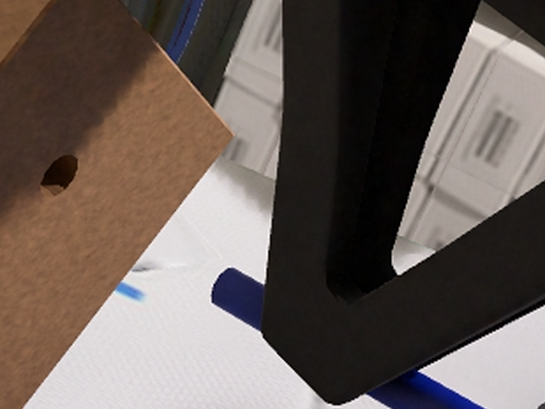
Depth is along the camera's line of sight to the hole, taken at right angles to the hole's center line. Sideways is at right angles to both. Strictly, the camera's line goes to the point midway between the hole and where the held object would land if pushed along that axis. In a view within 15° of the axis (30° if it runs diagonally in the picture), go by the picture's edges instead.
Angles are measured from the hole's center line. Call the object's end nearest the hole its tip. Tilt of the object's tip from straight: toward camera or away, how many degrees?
Away, 4°
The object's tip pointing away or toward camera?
away
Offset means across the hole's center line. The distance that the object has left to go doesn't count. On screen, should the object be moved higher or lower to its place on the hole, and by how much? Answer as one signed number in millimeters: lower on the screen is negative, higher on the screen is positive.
-2 mm
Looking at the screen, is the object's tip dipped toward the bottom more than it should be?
Yes
